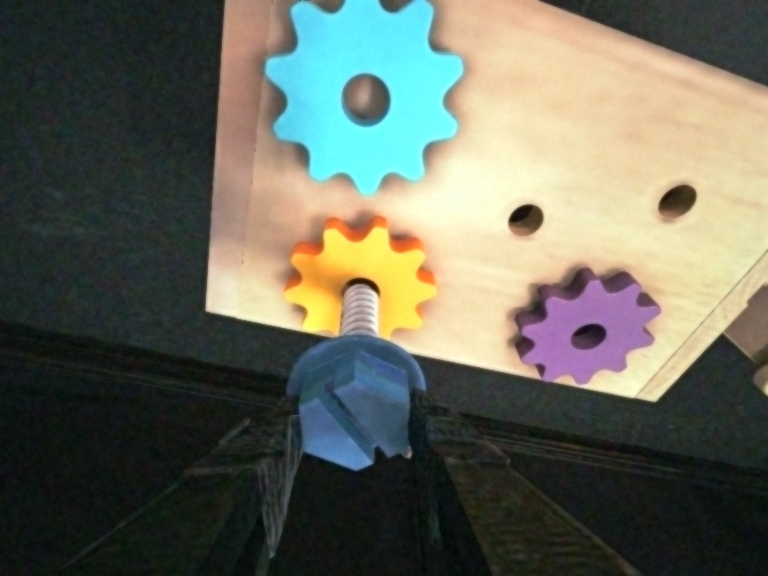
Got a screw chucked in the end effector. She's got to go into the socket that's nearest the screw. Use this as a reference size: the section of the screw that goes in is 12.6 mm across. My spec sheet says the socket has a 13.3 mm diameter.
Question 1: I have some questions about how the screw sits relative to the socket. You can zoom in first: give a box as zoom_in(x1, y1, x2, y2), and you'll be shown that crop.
zoom_in(280, 250, 430, 400)
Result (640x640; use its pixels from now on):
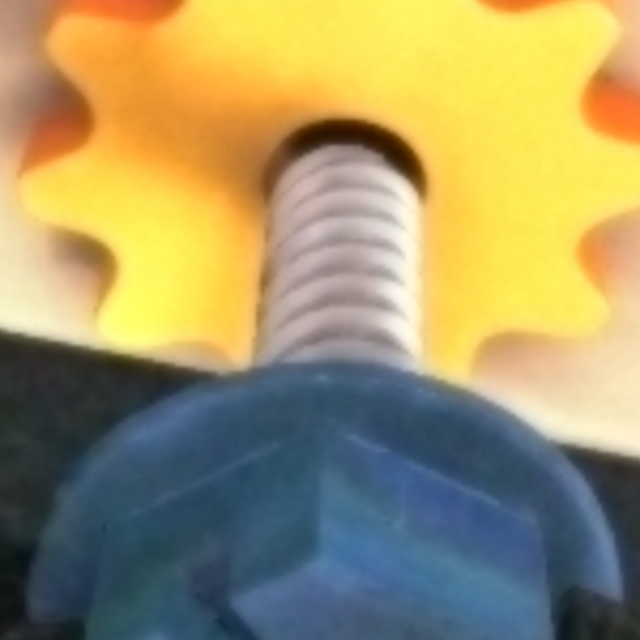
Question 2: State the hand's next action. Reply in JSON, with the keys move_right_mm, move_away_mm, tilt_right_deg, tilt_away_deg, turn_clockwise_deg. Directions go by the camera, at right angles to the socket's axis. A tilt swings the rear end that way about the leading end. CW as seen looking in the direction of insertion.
{"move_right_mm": 0.5, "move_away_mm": 0.1, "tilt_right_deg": 0, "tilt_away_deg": 5, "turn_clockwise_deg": 0}
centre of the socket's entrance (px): (344,187)
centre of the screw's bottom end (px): (338,202)
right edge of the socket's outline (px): (425,191)
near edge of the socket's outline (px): (347,119)
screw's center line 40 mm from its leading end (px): (321,525)
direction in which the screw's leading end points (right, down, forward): [-0.03, -0.48, 0.88]
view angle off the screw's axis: 30°
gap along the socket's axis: 2.2 mm
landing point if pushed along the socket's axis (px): (338,186)
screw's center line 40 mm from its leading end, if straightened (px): (319,570)
